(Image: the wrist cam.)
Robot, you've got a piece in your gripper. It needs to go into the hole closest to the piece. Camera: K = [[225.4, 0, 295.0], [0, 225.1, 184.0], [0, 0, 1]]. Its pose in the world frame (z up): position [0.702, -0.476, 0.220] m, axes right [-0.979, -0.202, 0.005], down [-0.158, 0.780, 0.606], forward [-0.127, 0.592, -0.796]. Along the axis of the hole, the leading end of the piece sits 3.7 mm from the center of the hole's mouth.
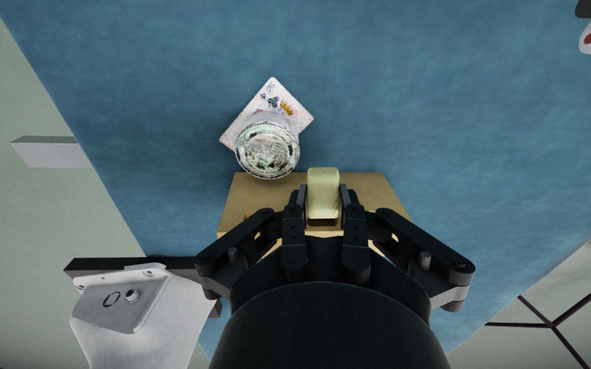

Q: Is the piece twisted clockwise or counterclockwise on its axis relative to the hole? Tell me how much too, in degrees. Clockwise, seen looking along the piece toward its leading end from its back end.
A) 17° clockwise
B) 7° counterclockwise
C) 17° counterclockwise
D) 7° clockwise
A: D

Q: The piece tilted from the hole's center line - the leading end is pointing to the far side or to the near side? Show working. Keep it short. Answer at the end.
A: If it were straight, the piece would be seen about 46° from end-on
It's seen about 60° from end-on
Its back end leans 60 - 46 = 14° to the far side, so its leading end points to the near side
Final answer: near side

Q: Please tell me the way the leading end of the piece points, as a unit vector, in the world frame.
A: [-0.25, 0.93, 0.26]

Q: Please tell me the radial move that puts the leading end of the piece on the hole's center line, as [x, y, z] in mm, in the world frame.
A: [0.3, 0.1, 0.0]

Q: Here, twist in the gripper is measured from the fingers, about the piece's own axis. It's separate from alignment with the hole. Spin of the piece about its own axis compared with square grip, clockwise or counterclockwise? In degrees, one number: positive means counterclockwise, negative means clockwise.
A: +1

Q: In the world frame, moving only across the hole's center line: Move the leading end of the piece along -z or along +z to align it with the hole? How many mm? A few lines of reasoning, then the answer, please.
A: Move right ≈ -0.3 mm, along [-0.96, -0.17, 0.20]
Move to the far side ≈ -0.1 mm, along [-0.20, -0.04, -0.98]
z: -0.3 × 0.2 + -0.1 × -0.98 = 0.0 mm
Final answer: 0.0 mm

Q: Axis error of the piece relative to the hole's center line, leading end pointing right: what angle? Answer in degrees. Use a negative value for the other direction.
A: +8

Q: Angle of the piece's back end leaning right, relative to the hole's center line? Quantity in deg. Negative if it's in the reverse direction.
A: -8

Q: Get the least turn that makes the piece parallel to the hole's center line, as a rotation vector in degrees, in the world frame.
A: [-15, -3, -5]

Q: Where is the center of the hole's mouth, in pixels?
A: [322, 218]

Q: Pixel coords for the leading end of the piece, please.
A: [323, 215]

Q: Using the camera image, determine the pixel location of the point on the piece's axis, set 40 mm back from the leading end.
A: [322, 173]

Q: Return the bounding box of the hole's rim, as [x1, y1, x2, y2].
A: [307, 211, 337, 226]

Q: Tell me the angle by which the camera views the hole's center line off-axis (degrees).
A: 45°

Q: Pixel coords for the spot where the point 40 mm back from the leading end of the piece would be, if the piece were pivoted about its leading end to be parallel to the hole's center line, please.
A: [328, 179]

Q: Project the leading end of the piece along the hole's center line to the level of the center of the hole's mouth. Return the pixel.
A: [322, 218]

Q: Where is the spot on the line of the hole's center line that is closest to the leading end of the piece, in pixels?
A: [322, 215]
